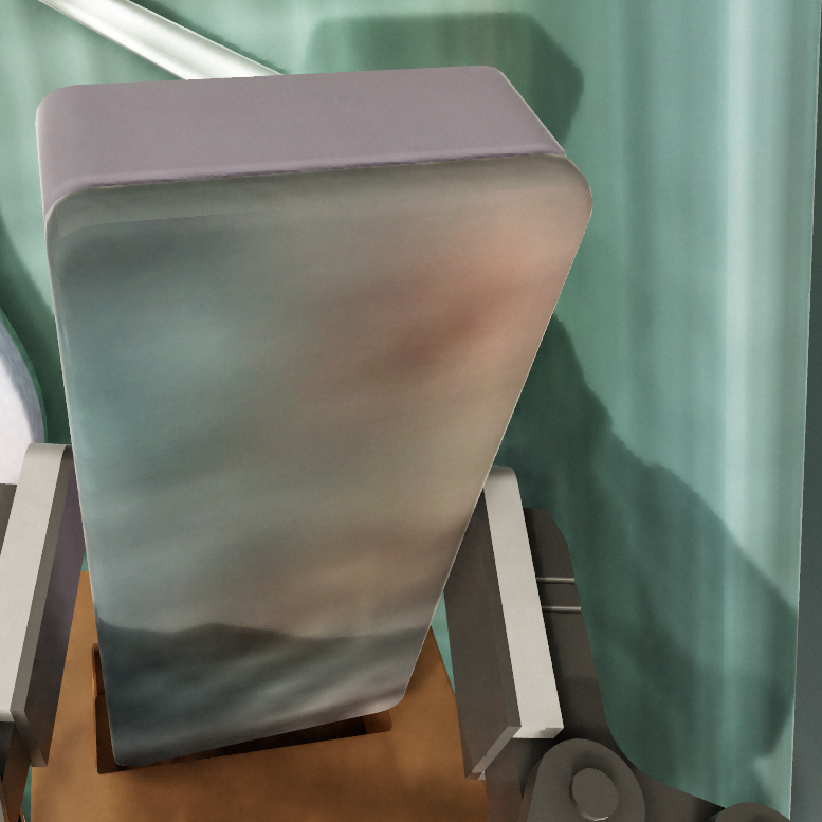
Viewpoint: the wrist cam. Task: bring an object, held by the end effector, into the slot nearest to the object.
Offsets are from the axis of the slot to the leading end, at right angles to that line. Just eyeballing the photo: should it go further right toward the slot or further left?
It should go further left.
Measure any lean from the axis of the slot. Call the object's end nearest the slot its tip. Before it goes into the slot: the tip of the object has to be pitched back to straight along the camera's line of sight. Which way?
Toward the lens
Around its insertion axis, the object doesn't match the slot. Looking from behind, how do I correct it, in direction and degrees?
Clockwise by 3.4°
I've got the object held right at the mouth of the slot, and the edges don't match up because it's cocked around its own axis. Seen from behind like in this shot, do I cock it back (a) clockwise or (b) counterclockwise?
a
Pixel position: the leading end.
[250, 678]
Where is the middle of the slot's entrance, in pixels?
[239, 686]
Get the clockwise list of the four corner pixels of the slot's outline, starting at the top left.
[91, 643], [360, 611], [394, 730], [94, 775]
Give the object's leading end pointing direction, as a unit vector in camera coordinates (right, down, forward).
[-0.09, 0.72, 0.69]
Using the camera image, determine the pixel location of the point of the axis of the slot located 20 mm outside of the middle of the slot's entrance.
[246, 625]
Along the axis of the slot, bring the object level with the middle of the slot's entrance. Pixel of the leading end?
[249, 686]
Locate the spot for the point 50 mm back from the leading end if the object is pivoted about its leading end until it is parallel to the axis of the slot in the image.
[271, 504]
